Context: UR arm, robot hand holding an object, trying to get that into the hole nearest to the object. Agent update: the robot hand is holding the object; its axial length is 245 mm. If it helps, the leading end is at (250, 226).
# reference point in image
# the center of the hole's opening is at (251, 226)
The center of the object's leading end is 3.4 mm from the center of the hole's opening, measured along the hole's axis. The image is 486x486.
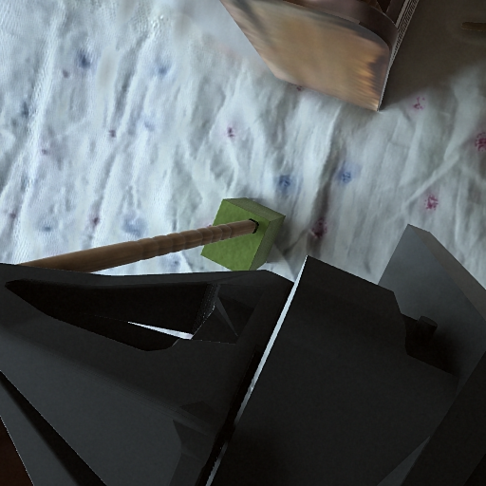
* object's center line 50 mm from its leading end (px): (203, 236)
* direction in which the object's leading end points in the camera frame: [0.46, -0.13, 0.88]
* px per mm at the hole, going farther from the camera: 1.6
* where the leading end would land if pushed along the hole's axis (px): (251, 225)
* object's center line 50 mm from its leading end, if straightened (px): (222, 235)
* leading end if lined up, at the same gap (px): (250, 226)

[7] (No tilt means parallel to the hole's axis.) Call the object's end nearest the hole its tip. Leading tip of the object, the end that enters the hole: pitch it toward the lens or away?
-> Away

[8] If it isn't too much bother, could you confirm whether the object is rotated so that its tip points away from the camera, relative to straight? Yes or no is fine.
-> No
